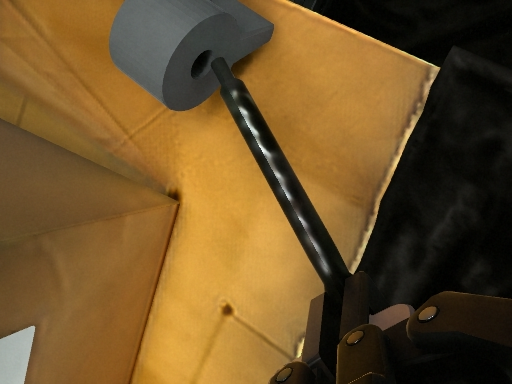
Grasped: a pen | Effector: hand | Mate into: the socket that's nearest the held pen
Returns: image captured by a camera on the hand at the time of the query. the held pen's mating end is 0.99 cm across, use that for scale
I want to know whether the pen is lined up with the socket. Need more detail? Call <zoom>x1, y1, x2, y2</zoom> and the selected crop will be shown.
<zoom>170, 20, 320, 170</zoom>
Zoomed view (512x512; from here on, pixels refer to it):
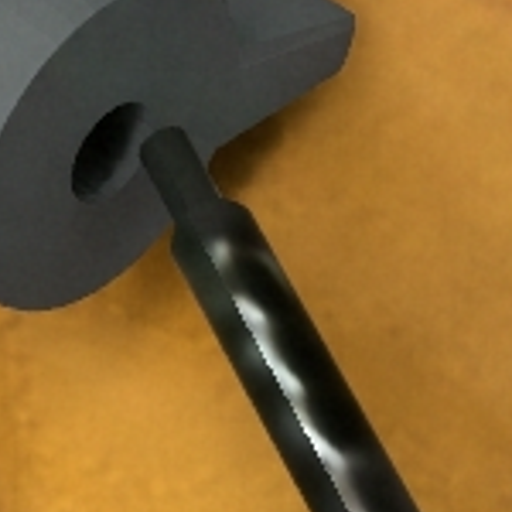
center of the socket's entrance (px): (112, 153)
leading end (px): (162, 145)
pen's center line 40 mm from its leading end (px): (319, 431)
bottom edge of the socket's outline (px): (80, 201)
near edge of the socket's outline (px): (86, 135)
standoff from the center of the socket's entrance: 4 mm
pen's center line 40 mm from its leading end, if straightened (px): (435, 340)
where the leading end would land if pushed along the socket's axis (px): (139, 128)
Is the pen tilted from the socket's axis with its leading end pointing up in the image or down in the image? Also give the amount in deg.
up, 22 degrees
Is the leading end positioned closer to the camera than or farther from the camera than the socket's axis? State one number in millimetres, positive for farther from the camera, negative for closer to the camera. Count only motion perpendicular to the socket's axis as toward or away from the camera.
2
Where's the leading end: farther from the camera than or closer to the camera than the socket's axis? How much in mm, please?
farther, 2 mm
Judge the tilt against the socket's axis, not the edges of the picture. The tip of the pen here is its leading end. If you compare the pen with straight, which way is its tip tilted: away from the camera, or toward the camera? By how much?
Away from the camera, 7 degrees
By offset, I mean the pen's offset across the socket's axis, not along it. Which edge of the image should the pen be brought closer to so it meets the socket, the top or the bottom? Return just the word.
bottom
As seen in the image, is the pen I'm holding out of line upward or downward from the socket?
upward
